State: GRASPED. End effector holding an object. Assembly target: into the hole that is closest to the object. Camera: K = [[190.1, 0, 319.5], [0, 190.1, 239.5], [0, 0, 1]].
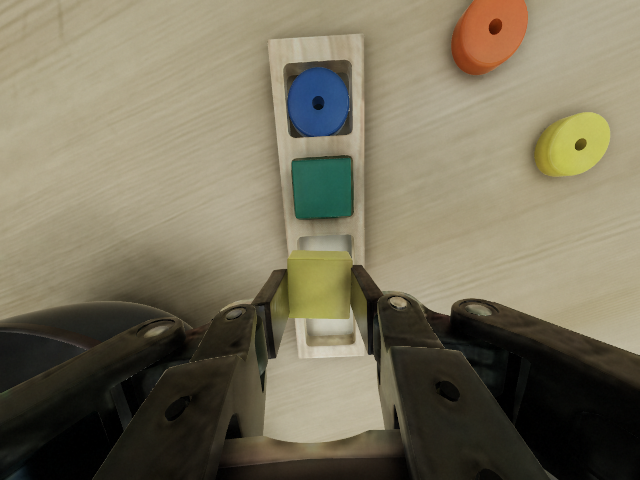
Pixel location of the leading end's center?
(319, 277)

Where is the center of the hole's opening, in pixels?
(326, 262)

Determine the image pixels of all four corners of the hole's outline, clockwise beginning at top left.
(296, 236), (354, 233), (355, 285), (300, 288)

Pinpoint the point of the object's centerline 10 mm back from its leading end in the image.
(319, 284)

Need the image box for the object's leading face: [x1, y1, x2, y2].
[291, 249, 348, 303]

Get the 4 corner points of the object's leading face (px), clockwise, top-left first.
(291, 249), (348, 250), (345, 303), (292, 302)

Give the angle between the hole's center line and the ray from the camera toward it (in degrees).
20

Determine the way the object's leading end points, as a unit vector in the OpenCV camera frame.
[0.00, -0.19, 0.98]

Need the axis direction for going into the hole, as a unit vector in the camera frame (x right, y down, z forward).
[0.00, -0.23, 0.97]

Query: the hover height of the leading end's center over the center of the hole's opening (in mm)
25.9

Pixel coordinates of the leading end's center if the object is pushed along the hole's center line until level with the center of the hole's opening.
(319, 261)

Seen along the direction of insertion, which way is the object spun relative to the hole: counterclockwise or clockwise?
It's spun clockwise.

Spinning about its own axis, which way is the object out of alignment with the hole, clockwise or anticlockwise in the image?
It's out clockwise.

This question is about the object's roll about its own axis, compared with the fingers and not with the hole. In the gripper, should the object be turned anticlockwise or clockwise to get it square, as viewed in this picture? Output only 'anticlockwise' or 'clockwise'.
anticlockwise

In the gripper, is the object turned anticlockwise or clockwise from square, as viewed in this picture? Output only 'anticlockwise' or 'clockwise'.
clockwise
